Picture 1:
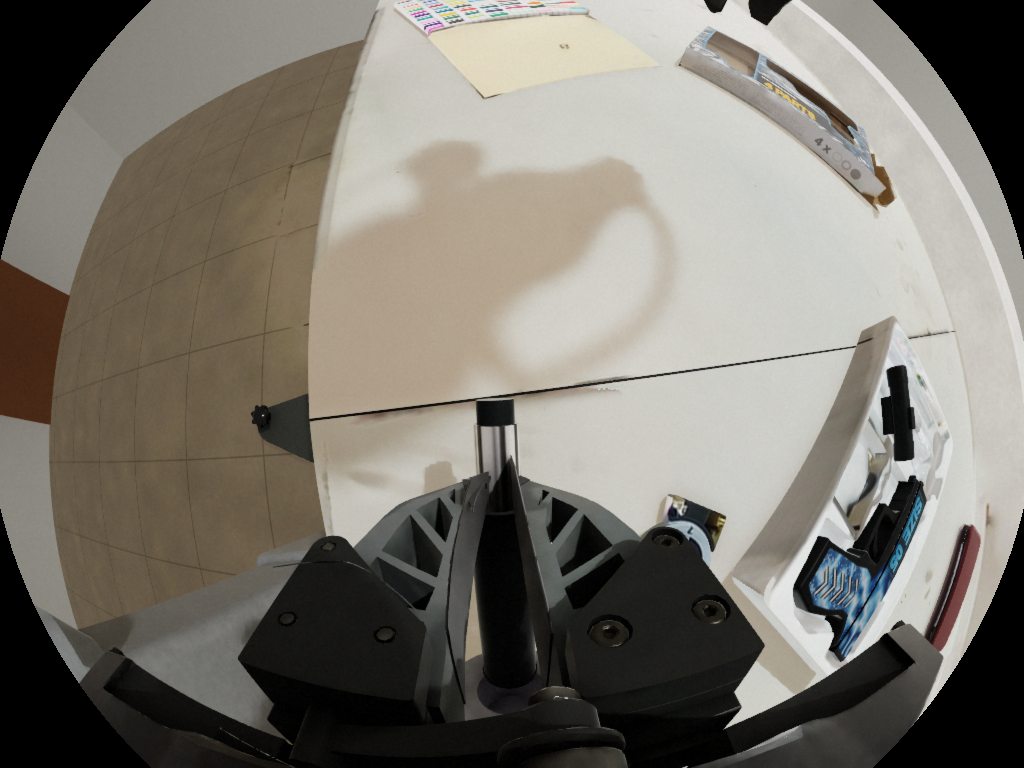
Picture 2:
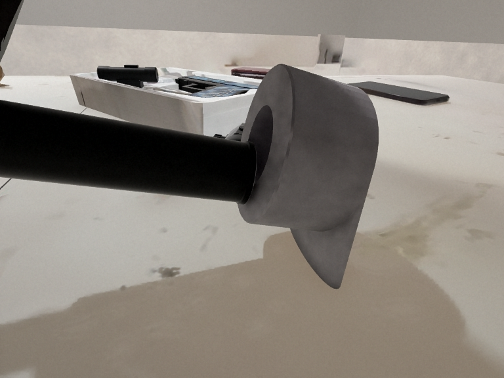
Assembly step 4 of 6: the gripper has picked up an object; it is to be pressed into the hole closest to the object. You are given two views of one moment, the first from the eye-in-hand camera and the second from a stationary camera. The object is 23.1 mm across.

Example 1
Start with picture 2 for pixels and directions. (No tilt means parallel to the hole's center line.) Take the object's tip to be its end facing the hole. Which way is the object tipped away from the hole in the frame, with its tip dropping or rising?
rising

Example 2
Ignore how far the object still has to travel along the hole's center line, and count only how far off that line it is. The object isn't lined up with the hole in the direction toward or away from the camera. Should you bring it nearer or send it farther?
Nearer

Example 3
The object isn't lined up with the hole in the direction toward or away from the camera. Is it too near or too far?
Too far

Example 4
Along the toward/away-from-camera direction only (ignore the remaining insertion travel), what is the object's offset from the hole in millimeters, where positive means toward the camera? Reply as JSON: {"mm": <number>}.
{"mm": -3.5}

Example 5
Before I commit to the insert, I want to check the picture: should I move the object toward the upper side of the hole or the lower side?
Move it toward the upper side in the picture.

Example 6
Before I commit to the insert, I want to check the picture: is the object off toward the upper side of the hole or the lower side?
It's off toward the lower side in the picture.

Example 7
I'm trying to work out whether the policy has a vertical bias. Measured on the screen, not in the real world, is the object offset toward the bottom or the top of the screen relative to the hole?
Bottom
